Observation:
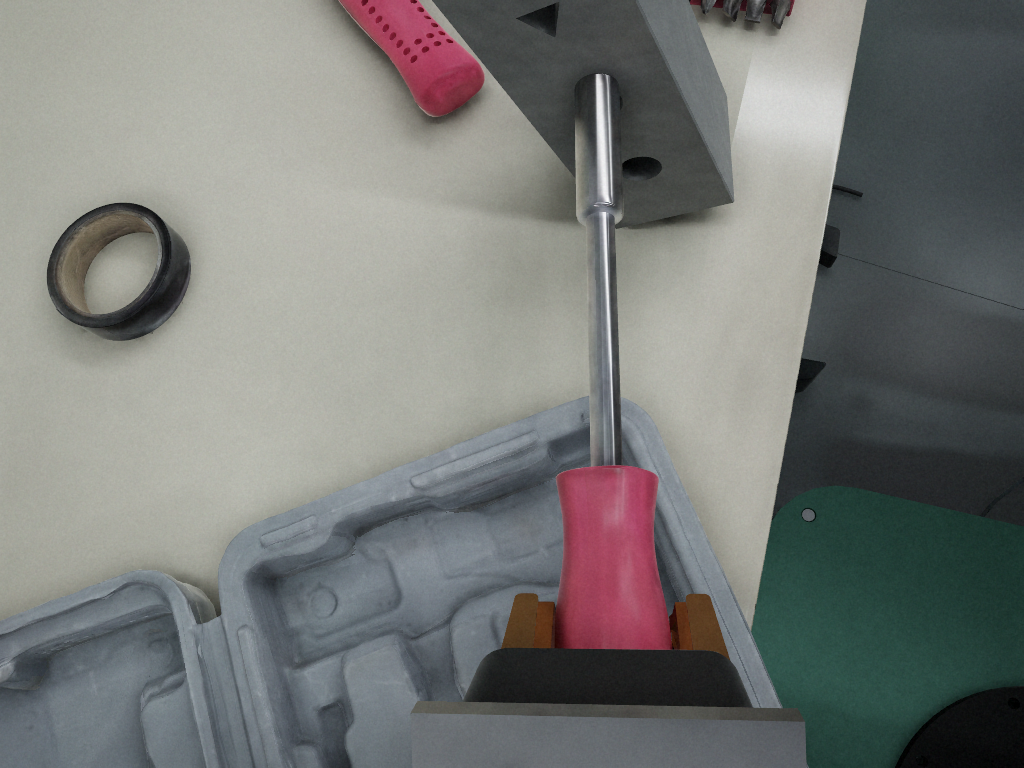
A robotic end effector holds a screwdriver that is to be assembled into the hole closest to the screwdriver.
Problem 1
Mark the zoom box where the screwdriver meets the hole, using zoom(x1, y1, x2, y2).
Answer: zoom(480, 0, 750, 270)
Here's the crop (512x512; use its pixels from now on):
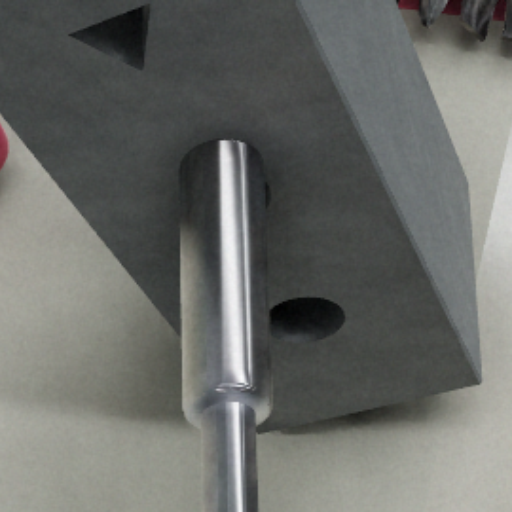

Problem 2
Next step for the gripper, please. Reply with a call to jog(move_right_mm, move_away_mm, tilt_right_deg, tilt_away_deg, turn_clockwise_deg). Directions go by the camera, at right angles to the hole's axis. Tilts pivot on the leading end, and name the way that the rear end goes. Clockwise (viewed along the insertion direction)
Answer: jog(0.4, 6.3, -1, 0, 0)

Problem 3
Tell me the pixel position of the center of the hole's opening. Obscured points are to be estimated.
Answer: (224, 198)

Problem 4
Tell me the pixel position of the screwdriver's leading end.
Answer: (221, 165)

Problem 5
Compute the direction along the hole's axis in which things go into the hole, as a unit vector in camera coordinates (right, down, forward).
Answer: [0.02, -0.95, 0.30]

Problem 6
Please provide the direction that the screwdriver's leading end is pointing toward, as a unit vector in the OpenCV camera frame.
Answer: [0.01, -0.95, 0.30]

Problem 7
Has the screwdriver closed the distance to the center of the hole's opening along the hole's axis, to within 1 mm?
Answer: yes

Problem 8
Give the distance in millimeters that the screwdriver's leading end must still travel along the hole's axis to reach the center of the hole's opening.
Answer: 0 mm

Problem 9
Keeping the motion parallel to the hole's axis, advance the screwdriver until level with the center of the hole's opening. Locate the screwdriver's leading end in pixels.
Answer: (221, 164)

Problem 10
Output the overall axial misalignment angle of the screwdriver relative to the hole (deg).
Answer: 1°

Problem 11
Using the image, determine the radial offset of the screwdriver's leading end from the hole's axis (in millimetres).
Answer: 6 mm
